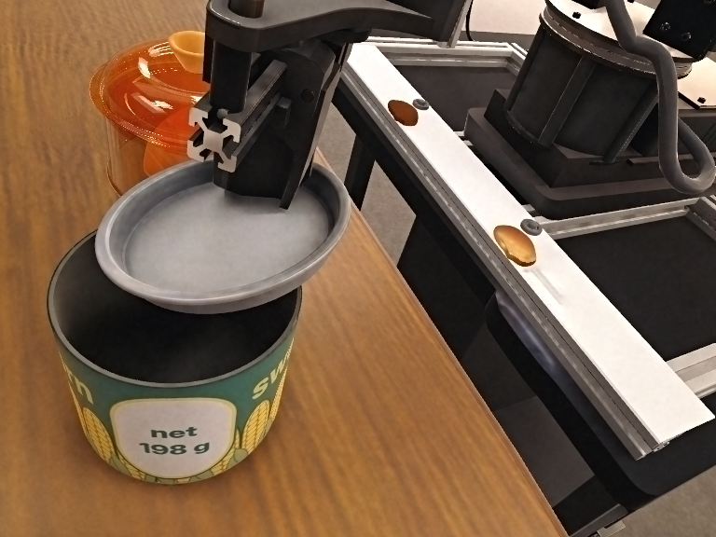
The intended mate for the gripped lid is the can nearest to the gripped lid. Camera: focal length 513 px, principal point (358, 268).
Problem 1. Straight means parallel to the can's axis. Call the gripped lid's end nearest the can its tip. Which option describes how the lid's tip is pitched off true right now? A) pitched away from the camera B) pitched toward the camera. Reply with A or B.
B

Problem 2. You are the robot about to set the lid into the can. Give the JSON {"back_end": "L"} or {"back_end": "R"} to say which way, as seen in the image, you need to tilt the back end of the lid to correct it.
{"back_end": "R"}

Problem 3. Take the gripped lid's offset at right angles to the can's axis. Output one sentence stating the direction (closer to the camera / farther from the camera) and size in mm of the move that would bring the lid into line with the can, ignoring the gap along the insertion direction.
Move it 9.6 mm closer to the camera.

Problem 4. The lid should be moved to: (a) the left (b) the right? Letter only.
a

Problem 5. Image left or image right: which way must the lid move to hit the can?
Image left

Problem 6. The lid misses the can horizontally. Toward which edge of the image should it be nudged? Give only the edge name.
left
